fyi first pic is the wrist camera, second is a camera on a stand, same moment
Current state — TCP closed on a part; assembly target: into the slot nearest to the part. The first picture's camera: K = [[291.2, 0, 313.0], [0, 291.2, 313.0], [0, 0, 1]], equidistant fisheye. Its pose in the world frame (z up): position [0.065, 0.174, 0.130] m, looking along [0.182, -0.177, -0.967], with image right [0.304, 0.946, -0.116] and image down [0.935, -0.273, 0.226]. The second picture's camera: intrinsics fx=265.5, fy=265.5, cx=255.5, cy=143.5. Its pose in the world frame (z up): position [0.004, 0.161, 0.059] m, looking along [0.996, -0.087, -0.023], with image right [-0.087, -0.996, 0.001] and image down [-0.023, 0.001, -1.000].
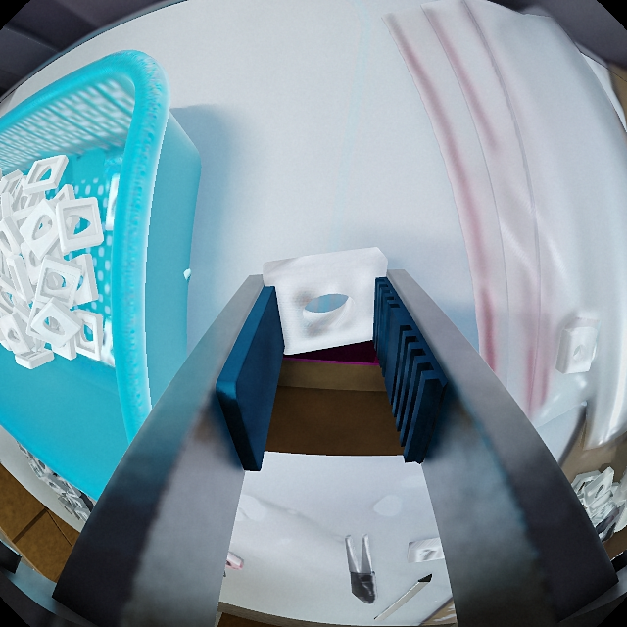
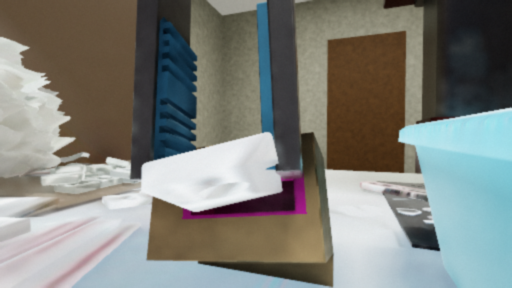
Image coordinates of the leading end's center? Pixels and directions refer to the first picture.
(328, 341)

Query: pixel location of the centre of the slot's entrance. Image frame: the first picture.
(328, 347)

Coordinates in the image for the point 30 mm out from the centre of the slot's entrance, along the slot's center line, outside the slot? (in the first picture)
(339, 261)

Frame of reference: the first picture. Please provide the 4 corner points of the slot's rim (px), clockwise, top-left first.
(273, 331), (380, 339), (386, 363), (268, 355)

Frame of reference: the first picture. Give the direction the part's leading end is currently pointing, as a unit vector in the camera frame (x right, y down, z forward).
[0.06, 0.78, 0.62]

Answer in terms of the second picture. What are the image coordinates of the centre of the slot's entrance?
(239, 194)

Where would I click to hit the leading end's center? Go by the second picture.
(236, 191)

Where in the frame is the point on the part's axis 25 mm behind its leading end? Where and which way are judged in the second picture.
(211, 166)

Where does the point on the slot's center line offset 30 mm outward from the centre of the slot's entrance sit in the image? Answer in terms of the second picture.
(191, 179)

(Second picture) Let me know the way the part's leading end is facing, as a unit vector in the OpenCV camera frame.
[0.19, 0.41, 0.89]

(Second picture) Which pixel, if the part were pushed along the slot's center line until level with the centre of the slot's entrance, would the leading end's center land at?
(240, 192)

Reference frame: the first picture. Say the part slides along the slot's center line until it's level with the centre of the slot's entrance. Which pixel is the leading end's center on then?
(327, 348)

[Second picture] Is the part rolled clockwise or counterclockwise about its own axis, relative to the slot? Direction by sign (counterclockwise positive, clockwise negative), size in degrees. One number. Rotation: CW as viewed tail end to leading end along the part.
11

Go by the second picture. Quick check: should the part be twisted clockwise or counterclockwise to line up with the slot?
clockwise

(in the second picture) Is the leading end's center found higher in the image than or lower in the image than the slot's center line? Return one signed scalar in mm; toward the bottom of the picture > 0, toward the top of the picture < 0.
-0.4

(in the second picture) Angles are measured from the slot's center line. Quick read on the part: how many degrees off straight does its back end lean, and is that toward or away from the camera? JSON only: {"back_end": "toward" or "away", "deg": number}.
{"back_end": "toward", "deg": 6}

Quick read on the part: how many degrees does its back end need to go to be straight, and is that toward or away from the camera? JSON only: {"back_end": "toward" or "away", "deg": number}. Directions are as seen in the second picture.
{"back_end": "away", "deg": 6}

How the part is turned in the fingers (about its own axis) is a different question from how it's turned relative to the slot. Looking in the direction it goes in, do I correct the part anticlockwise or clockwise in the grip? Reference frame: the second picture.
clockwise

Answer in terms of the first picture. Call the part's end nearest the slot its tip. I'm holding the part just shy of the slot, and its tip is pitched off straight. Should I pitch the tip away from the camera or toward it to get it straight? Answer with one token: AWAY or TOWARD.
TOWARD

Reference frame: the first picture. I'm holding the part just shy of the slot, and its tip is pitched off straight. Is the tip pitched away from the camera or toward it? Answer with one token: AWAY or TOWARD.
AWAY
